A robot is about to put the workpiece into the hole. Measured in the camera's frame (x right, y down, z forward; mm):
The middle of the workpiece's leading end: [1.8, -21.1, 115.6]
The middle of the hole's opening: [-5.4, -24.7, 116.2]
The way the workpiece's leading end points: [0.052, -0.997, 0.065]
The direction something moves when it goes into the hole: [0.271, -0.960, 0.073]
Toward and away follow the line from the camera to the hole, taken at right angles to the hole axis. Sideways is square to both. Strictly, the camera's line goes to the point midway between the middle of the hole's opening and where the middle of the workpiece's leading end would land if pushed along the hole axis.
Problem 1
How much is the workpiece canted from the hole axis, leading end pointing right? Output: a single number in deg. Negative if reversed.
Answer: -12.7
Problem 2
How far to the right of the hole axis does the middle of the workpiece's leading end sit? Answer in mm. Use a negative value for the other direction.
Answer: 7.9
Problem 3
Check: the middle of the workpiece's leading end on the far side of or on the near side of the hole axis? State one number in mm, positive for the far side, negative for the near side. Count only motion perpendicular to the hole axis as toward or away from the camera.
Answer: -1.0
